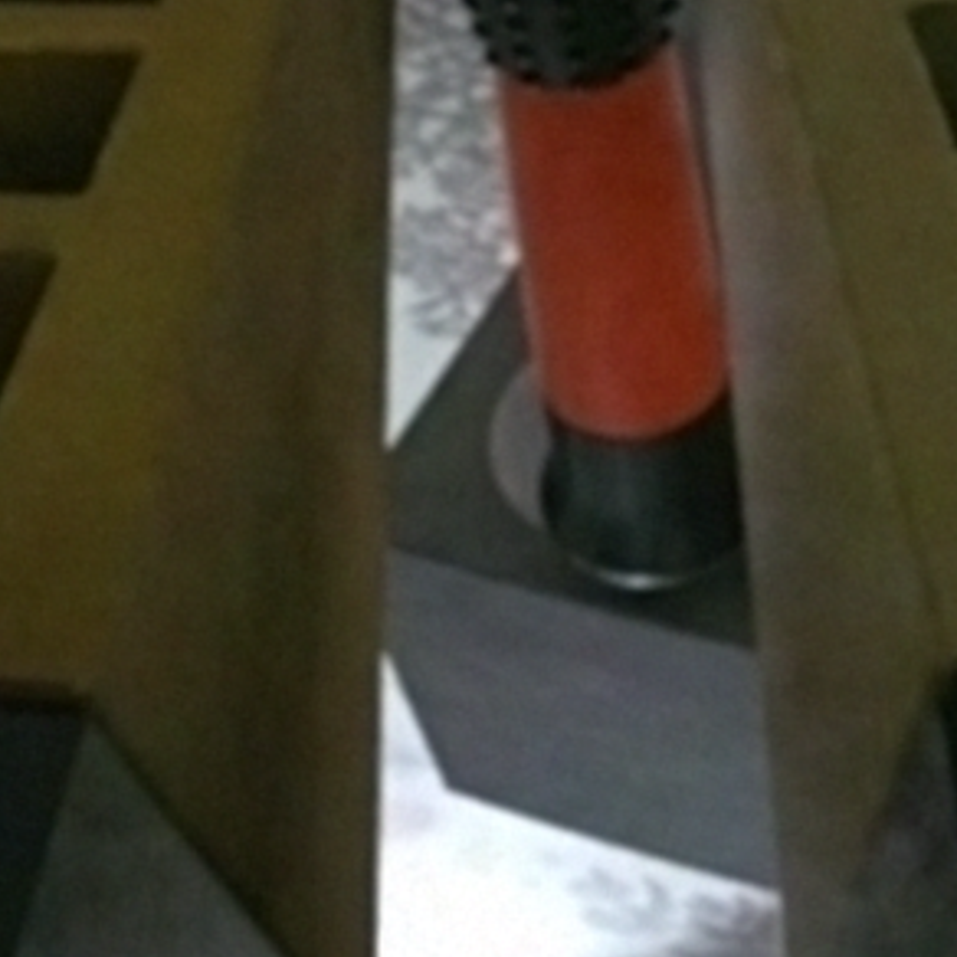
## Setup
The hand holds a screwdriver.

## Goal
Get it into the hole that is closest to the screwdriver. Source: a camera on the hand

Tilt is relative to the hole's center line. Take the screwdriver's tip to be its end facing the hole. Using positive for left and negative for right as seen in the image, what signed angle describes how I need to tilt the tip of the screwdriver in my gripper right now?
-2°

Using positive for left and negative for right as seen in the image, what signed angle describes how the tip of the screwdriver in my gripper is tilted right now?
2°

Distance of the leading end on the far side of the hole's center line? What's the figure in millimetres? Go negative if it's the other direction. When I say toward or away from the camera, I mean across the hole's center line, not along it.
-8.4

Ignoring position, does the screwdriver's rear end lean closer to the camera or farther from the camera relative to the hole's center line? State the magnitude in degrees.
4 degrees closer

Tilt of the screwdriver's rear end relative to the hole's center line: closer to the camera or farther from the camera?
closer
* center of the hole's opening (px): (654, 425)
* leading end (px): (656, 498)
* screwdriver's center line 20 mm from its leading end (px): (628, 336)
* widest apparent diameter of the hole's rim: 300 px
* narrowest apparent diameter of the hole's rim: 219 px
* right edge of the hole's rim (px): (801, 392)
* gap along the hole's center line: 2.1 mm
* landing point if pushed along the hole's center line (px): (659, 514)
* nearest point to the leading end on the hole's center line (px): (651, 408)
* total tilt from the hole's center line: 4 degrees
